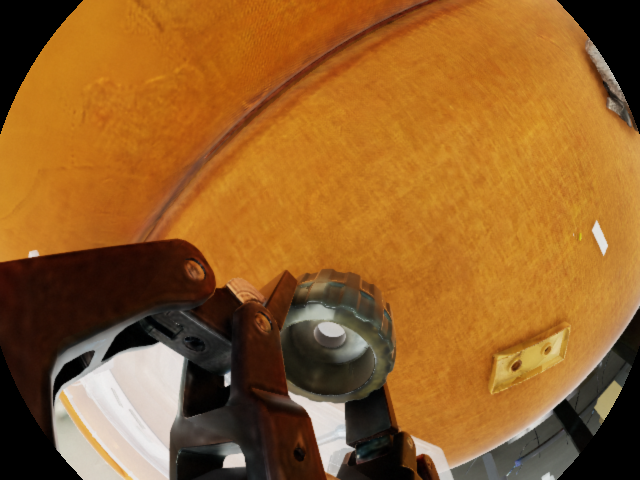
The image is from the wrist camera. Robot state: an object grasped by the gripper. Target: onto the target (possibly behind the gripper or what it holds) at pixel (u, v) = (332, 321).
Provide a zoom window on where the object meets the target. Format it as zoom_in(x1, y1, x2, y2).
zoom_in(240, 250, 430, 440)
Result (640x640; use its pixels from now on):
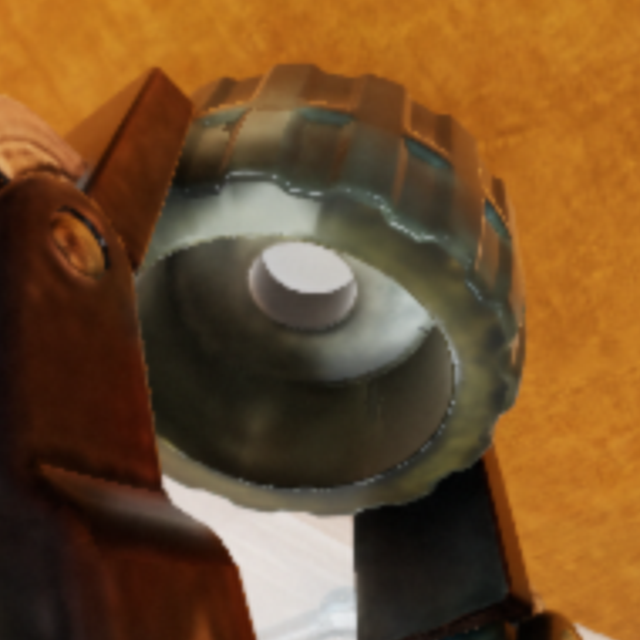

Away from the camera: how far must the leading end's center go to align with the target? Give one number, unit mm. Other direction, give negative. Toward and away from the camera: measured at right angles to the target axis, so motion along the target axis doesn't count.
-0.3

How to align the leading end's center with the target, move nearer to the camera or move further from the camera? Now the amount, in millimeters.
Nearer, 0.3 mm

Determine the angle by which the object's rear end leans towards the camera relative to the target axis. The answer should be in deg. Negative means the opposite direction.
-4

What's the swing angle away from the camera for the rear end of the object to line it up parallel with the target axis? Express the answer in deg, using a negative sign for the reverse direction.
-4
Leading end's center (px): [312, 249]
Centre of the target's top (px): [311, 240]
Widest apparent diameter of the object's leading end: 399 px
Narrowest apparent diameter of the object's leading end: 329 px
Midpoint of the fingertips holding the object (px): [279, 287]
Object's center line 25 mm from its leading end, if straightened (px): [281, 345]
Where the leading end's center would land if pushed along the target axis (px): [314, 242]
